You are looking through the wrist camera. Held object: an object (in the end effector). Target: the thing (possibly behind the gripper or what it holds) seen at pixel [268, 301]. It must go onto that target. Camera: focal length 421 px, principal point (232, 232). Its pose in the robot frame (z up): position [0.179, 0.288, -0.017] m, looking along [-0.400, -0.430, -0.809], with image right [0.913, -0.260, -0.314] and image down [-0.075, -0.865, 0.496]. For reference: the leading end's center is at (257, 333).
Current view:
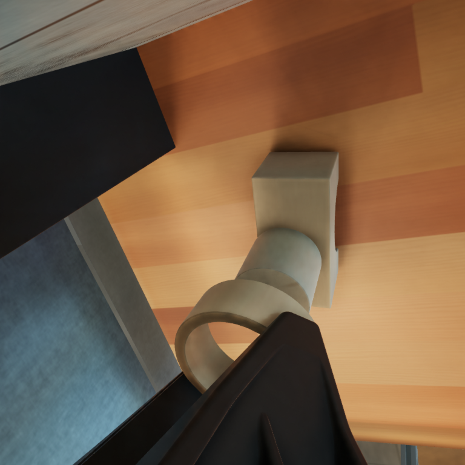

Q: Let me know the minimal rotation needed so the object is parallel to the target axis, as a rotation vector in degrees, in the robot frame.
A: [2, 4, 0]
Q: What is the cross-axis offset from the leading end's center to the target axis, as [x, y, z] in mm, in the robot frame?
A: [-2.9, -4.9, 0.0]
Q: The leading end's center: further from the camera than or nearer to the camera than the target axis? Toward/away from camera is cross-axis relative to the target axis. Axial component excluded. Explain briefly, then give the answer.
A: Leading end at (257, 333), target at (268, 301)
Gap along the axis ≈ 21.6 mm
Pushed straight on, it lands at (273, 290)
Its miss has a component of 12.4 px nearer to the camera
Scale that way ≈ 2.17 px/mm
Offset = 12.4 / 2.17 = 5.7 mm
=> Nearer
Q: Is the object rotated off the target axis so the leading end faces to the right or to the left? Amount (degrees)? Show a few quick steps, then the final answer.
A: Leading end at (257, 333)
10 mm back along its center line: (244, 357)
If it were straight, that would be at (247, 358)
The difference has a component of 2.8 px to the left
At about 3.56 px/mm, that's 2.8 / 3.56 = 0.8 mm
Its tail end leans asin(0.8 / 10) = 5° that way, so its leading end points to the right
=> 5 degrees right
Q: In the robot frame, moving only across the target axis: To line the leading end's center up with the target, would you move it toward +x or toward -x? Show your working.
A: Move to the right ≈ -0.1 mm, along [0.87, -0.49, 0.00]
Move further from the camera ≈ 5.7 mm, along [-0.49, -0.87, 0.00]
x: -0.1 × 0.87 + 5.7 × -0.49 = -2.9 mm
=> -x
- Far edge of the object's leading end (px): (241, 373)
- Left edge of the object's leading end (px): (198, 305)
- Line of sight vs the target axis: 42 degrees
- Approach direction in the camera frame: [0.31, -0.50, 0.81]
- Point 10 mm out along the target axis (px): (261, 320)
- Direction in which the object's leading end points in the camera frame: [0.39, -0.48, 0.79]
